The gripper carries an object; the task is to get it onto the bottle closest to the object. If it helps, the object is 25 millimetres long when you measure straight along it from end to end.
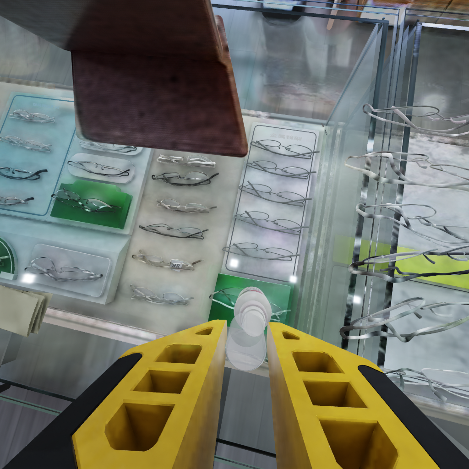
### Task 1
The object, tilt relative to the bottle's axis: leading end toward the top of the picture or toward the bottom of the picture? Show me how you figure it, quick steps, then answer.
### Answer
Leading end at (246, 329)
20 mm back along its center line: (245, 345)
If it were straight, that would be at (245, 342)
The difference has a component of 3.6 px toward the bottom of the picture
At about 2.67 px/mm, that's 3.6 / 2.67 = 1.3 mm
Its back end leans asin(1.3 / 20) = 4° that way, so its leading end points toward the top of the picture
Final answer: up
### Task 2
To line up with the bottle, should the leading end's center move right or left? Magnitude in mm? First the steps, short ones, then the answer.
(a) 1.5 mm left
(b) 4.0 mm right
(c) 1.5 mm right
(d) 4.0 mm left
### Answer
Leading end at (246, 329), bottle at (253, 325)
Gap along the axis ≈ 18.2 mm
Pushed straight on, it lands at (246, 321)
Its miss has a component of 7.1 px left
Scale that way ≈ 1.78 px/mm
Offset = 7.1 / 1.78 = 4.0 mm
Final answer: b
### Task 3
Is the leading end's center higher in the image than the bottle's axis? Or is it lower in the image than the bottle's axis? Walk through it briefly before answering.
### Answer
Leading end at (246, 329), bottle at (253, 325)
Gap along the axis ≈ 18.2 mm
Pushed straight on, it lands at (246, 321)
Its miss has a component of 4.3 px toward the top of the picture
Scale that way ≈ 1.86 px/mm
Offset = 4.3 / 1.86 = 2.3 mm
Final answer: higher
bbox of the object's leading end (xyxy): [229, 312, 263, 346]
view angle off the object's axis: 17°
